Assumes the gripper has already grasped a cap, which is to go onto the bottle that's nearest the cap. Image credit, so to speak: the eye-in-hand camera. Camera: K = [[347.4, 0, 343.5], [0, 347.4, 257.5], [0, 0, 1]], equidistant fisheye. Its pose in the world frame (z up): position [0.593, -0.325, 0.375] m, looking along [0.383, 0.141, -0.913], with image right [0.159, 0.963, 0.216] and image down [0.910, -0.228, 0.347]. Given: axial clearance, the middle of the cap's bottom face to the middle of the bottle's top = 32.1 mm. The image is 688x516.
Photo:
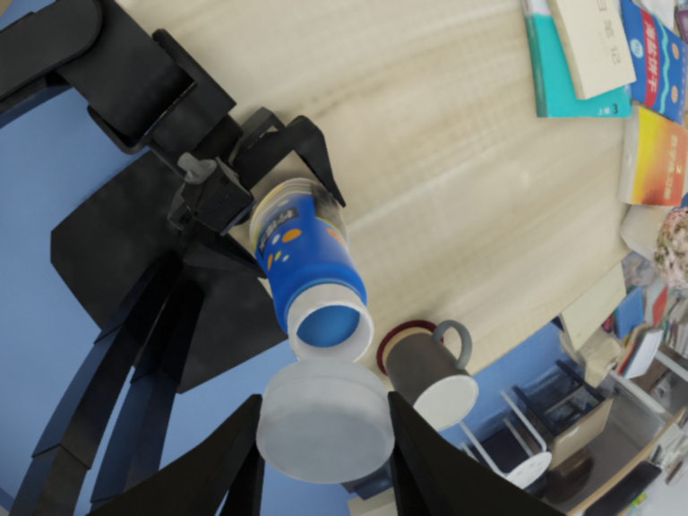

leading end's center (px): [325, 403]
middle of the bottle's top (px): [333, 338]
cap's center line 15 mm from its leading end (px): [325, 438]
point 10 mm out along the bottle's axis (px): [338, 352]
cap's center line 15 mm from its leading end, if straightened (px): [334, 437]
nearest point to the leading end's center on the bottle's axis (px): [351, 390]
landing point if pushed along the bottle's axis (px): [311, 349]
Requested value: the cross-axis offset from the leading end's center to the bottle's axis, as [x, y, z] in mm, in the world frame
[-3.0, 9.4, 0.0]
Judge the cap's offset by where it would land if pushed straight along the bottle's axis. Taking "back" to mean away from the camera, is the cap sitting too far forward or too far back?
too far back
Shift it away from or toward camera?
Toward
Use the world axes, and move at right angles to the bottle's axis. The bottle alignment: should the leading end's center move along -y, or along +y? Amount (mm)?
9 mm +y
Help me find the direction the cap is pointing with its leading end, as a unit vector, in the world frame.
[0.02, 0.18, -0.98]
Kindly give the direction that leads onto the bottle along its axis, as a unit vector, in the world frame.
[0.00, 0.00, -1.00]
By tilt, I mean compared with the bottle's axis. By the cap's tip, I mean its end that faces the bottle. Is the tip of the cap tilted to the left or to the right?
The tip is tilted to the right.
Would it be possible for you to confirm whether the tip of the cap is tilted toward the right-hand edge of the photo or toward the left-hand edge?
It is tilted toward the right-hand edge.
